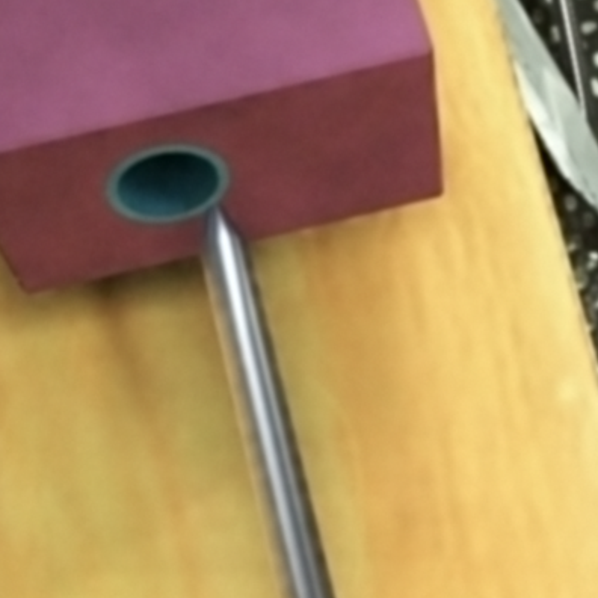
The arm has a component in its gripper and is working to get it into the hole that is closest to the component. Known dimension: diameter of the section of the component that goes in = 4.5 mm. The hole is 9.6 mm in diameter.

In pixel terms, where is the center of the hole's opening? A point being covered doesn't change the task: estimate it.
(168, 185)

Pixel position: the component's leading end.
(214, 208)

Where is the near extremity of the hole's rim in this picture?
(161, 153)

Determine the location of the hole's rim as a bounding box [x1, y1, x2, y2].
[117, 151, 218, 216]

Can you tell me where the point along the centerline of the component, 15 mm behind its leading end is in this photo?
(250, 359)

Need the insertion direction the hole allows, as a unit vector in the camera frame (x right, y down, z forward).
[-0.24, -0.84, 0.48]

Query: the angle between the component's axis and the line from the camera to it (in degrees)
61

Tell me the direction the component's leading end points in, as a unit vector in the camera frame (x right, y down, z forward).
[-0.26, -0.89, 0.37]

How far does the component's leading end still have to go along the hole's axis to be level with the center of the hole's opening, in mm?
6.2 mm

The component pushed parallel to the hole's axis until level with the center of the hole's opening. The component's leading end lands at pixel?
(203, 154)

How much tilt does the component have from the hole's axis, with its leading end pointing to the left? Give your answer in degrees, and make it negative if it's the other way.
1

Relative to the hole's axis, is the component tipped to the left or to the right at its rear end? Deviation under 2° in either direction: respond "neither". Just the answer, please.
neither

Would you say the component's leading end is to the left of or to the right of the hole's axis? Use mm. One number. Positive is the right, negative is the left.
3.7

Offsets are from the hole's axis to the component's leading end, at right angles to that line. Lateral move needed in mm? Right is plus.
-3.7 mm

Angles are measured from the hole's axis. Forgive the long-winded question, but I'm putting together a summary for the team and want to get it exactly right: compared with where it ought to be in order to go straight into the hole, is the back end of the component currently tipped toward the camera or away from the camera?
Away

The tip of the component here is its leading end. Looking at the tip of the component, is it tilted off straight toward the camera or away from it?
Toward

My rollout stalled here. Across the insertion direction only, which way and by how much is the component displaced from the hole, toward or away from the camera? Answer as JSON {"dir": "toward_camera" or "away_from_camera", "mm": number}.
{"dir": "toward_camera", "mm": 3.6}

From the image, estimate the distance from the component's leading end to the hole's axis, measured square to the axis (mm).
5.2
